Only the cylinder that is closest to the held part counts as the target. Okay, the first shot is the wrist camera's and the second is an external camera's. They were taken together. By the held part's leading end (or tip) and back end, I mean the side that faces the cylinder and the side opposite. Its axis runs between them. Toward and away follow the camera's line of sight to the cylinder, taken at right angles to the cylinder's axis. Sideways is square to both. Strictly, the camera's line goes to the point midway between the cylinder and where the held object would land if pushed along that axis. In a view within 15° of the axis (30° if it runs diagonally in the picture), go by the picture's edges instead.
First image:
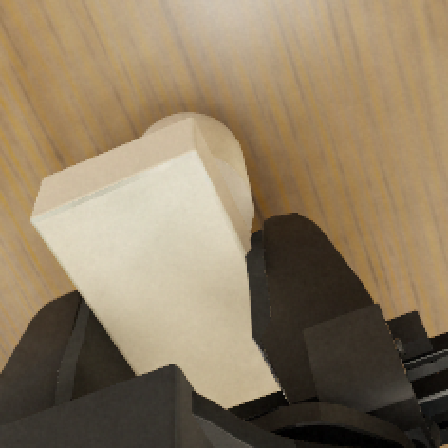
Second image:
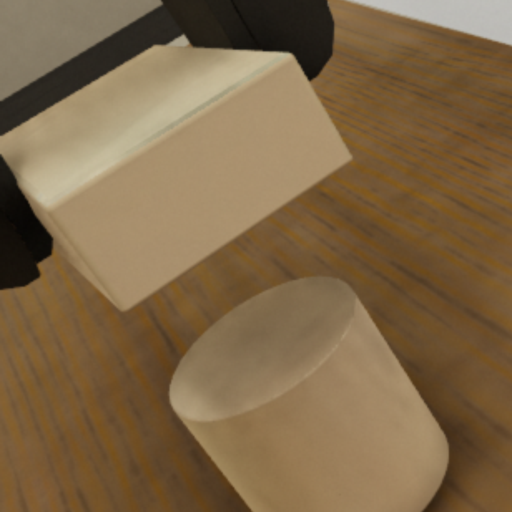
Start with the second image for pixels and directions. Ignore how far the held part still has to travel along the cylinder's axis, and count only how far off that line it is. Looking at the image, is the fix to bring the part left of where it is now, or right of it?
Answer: The fix is to bring it left.
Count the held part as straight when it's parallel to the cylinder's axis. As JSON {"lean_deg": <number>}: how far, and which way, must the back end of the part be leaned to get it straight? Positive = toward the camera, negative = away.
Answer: {"lean_deg": 5}
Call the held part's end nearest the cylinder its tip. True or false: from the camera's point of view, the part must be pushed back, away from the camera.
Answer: False
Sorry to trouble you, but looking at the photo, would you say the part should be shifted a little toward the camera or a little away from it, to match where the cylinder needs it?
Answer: toward
